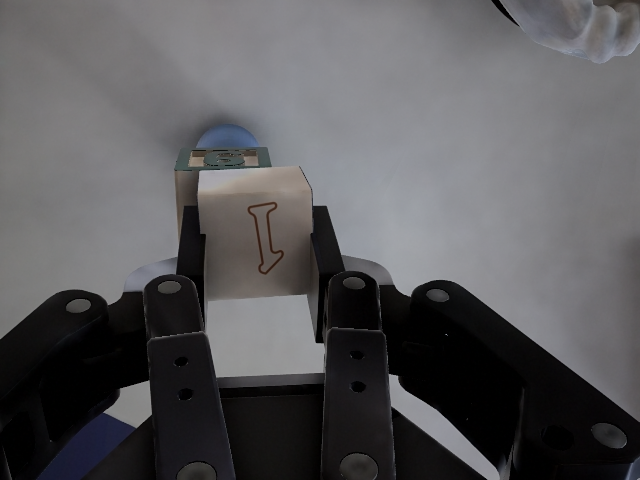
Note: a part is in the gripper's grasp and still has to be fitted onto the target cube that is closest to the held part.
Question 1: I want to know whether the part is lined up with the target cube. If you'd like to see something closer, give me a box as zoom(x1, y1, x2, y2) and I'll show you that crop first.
zoom(110, 40, 400, 330)
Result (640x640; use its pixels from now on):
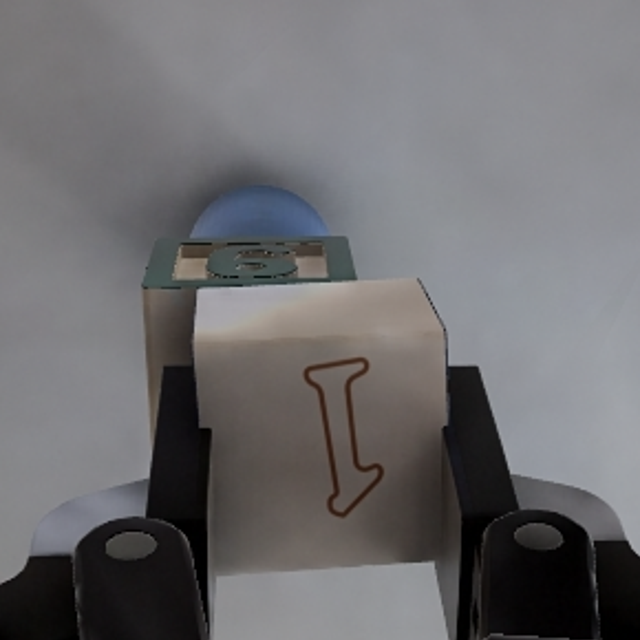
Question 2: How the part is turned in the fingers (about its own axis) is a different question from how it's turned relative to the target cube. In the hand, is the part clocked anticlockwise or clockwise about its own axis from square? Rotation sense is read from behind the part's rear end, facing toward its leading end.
Anticlockwise
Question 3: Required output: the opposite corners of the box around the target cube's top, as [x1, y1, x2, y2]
[140, 282, 360, 492]
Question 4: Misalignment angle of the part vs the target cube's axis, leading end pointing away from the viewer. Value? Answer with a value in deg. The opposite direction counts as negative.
+1
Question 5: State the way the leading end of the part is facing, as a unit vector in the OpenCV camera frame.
[-0.13, -0.32, 0.94]
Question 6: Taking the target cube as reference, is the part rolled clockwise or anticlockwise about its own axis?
Anticlockwise
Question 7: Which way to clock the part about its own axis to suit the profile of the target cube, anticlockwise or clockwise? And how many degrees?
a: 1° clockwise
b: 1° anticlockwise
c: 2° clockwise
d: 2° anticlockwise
c
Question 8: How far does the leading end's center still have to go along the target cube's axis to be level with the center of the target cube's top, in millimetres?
2 mm
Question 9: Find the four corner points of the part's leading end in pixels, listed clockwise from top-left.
(195, 286), (418, 275), (425, 480), (212, 494)
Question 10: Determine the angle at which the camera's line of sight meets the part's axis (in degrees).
17
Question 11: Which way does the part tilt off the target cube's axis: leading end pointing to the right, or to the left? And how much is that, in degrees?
0°
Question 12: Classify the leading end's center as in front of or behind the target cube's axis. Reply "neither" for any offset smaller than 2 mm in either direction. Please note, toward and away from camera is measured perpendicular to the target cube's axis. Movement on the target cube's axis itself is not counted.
neither
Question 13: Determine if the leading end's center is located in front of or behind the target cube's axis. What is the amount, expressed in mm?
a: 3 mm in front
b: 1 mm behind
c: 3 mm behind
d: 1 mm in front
d
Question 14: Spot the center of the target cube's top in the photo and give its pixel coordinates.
(253, 389)
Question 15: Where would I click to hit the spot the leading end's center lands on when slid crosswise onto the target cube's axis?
(253, 393)
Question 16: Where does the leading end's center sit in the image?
(314, 386)
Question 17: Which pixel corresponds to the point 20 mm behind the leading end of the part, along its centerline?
(319, 431)
